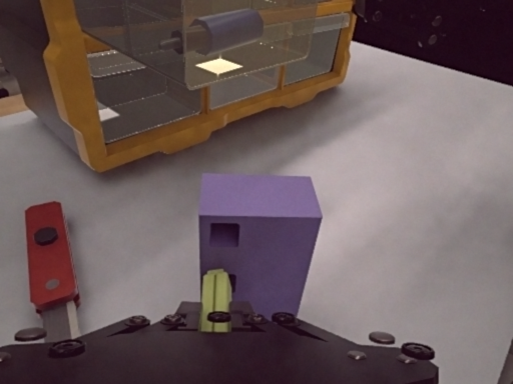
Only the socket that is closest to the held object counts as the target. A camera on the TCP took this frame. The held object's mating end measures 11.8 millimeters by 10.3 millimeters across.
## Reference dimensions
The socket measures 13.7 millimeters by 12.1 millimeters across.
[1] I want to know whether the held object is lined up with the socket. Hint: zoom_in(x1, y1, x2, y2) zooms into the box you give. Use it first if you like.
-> zoom_in(130, 220, 260, 350)
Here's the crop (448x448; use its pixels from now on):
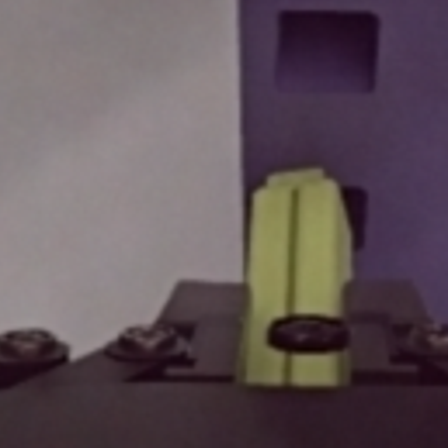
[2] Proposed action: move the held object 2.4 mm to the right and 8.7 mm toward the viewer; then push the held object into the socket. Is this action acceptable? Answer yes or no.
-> No. That move goes the wrong way. Tilt the held object's tail end 3° away from the viewer, pivoting on its leading end. Turn it 12° clockwise, as seen from its tail end. Shift the held object 2.4 mm to the right and 8.7 mm away from the viewer. Then push it straight in.
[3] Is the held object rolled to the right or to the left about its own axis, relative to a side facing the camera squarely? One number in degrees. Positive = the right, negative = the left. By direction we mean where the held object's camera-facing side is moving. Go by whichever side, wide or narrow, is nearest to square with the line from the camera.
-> -13
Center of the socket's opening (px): (320, 220)
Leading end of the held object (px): (302, 194)
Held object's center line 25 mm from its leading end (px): (296, 366)
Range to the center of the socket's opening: 17.1 cm
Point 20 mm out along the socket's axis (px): (318, 355)
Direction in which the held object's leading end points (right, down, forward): [-0.06, -0.57, 0.82]
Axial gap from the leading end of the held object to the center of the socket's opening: 2.7 mm
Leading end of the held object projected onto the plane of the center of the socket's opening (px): (302, 177)
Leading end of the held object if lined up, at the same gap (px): (320, 237)
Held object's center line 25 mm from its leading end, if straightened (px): (296, 373)
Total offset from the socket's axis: 9.0 mm
